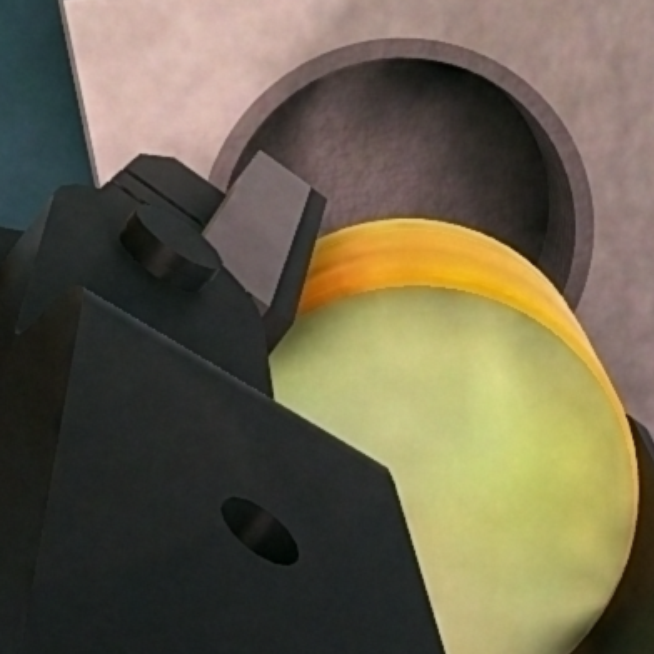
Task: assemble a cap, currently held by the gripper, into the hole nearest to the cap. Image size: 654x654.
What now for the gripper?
Tilt the cap's back end 4 deg to the right and 2 deg further from the camera, pivoting on its leading end. Shift the cap 5 mm to the right and 9 mm nearer to the camera. Then guide it straight in.
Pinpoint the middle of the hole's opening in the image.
(401, 235)
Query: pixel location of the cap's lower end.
(404, 407)
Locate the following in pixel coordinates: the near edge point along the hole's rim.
(344, 67)
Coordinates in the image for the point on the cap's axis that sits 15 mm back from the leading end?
(410, 478)
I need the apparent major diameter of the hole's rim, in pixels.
360
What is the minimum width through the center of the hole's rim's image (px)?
346
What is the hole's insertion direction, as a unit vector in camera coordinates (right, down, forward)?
[-0.16, -0.10, 0.98]
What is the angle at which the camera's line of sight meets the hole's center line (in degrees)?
14
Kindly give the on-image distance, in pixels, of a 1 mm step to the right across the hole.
10.3
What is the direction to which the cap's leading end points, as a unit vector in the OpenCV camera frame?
[-0.09, -0.08, 0.99]
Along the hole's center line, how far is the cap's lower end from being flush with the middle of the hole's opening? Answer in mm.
Unclear when looking along the axis: probably 16 to 30 mm. A look from the side would help.
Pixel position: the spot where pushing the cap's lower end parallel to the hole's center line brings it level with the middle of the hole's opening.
(383, 334)
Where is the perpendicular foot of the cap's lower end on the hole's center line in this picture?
(425, 291)
